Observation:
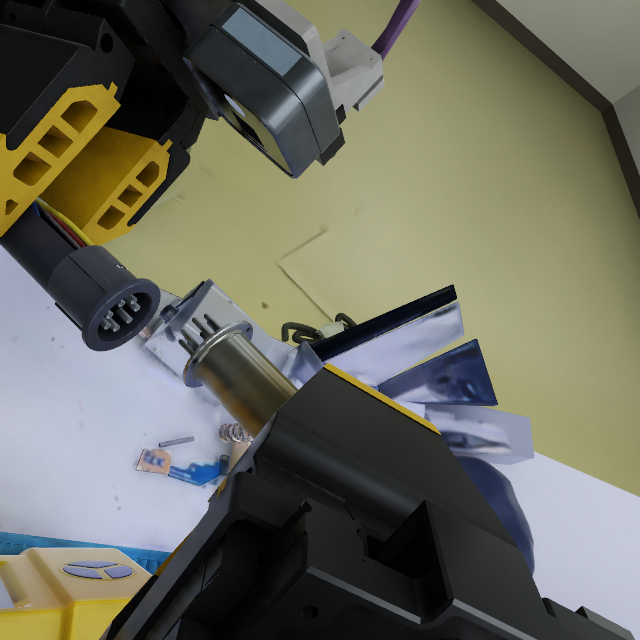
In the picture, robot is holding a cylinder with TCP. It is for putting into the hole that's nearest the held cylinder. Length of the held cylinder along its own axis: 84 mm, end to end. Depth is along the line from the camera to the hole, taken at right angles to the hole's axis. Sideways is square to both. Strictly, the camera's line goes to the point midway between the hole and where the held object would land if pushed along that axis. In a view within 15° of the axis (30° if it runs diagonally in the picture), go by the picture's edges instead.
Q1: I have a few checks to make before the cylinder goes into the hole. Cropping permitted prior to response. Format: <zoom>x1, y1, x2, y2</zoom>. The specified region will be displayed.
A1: <zoom>40, 170, 330, 460</zoom>
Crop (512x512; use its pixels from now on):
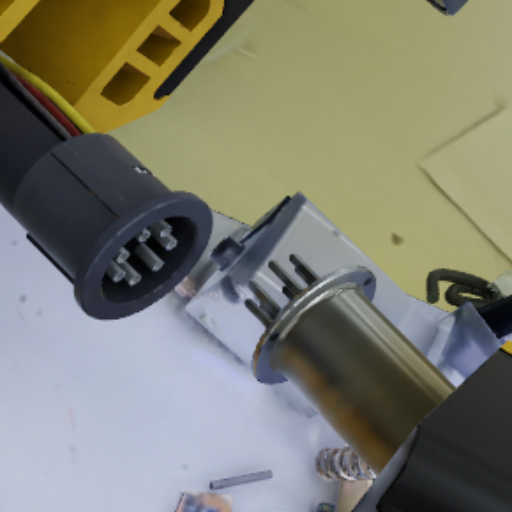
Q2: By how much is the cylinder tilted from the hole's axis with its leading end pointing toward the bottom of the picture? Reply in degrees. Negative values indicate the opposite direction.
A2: -3
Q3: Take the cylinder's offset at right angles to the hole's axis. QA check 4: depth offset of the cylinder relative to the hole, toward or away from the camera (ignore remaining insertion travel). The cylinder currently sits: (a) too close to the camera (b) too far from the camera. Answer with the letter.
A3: b
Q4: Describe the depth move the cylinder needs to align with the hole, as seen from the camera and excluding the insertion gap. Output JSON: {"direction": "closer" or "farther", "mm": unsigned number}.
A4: {"direction": "closer", "mm": 3.2}
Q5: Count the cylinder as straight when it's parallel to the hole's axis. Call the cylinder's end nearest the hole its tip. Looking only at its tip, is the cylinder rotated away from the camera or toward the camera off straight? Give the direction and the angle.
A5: Away from the camera, 3°
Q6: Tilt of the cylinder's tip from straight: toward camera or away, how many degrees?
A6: Away, 3°
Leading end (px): (271, 279)
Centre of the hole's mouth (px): (150, 261)
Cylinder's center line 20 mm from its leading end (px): (339, 350)
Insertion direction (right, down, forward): [-0.73, -0.64, 0.25]
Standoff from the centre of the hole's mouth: 18.5 mm
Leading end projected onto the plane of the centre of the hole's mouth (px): (207, 218)
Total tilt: 4°
